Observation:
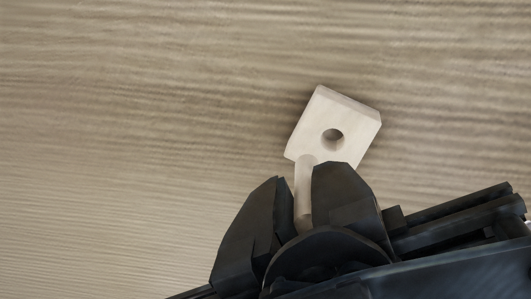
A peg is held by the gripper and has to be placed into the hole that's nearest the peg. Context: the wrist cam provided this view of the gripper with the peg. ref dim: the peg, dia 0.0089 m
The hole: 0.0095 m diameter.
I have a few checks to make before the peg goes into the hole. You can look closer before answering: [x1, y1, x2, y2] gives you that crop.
[250, 110, 360, 220]
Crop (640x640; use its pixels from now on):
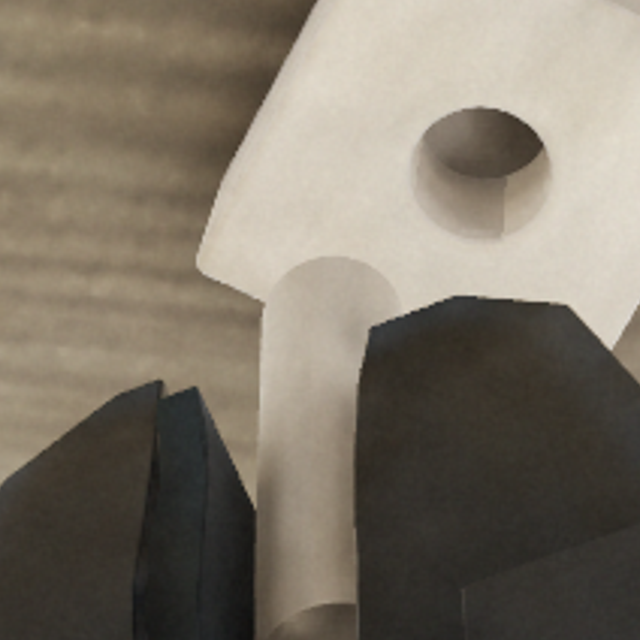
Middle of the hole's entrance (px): [480, 177]
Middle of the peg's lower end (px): [333, 317]
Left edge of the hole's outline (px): [409, 166]
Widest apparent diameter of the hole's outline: 143 px
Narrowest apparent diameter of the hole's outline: 134 px
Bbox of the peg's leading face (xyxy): [262, 251, 404, 382]
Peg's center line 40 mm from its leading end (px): [340, 620]
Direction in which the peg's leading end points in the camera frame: [0.07, -0.36, 0.93]
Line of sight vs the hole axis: 19°
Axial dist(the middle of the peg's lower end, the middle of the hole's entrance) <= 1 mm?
No
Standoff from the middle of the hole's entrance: 20.3 mm
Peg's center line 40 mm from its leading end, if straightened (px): [273, 606]
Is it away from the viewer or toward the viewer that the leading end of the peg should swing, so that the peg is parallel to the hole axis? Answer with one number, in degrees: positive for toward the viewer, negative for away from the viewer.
0
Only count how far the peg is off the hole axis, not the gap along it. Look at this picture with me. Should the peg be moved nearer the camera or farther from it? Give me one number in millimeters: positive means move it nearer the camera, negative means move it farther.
+3.7 mm
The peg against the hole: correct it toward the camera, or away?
toward the camera
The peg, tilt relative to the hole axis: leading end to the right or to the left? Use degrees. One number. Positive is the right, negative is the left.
-5
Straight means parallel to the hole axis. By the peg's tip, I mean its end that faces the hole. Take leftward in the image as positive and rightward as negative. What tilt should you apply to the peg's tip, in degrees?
-5°
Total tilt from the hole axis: 5°
